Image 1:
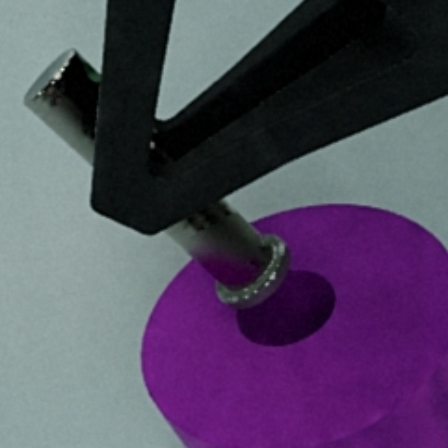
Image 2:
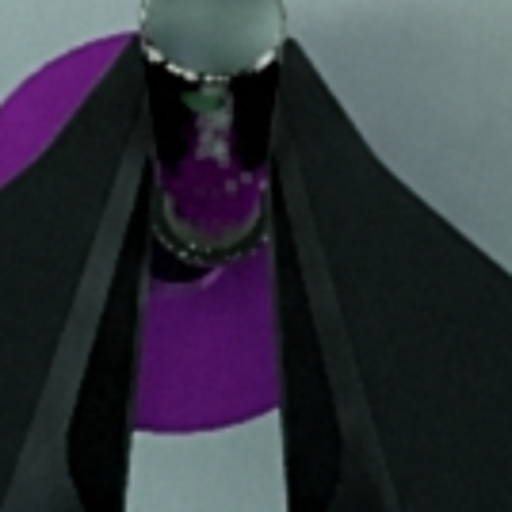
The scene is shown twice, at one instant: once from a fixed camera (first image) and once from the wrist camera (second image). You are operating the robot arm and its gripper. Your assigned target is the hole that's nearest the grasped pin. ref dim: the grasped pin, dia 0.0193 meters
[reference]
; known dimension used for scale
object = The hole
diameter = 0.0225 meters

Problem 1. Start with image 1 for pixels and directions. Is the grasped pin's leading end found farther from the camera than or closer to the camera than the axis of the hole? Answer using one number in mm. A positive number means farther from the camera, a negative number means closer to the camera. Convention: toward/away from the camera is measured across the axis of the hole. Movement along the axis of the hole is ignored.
+8.0
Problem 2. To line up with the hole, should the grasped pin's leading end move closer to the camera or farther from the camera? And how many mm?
closer, 8.0 mm
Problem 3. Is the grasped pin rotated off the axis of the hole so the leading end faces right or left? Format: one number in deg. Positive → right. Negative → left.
+17.0
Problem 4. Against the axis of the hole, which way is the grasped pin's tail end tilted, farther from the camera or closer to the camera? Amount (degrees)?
farther, 3.7°
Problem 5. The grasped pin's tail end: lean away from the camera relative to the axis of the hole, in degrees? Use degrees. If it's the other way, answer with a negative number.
+3.7
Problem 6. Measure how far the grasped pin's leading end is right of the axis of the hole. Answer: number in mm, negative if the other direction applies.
-2.5
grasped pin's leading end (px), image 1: (257, 275)
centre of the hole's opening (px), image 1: (284, 306)
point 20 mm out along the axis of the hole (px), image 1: (253, 241)
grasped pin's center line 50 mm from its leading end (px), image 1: (102, 127)
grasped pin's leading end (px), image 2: (211, 212)
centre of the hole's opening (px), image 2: (165, 232)
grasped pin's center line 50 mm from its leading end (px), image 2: (212, 80)
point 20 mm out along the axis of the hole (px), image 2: (155, 236)
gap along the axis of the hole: 4.8 mm
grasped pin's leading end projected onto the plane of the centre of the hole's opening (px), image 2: (212, 212)
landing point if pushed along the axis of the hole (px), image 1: (264, 289)
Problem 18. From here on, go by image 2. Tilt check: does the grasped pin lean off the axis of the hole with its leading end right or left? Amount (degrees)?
left, 1.1°
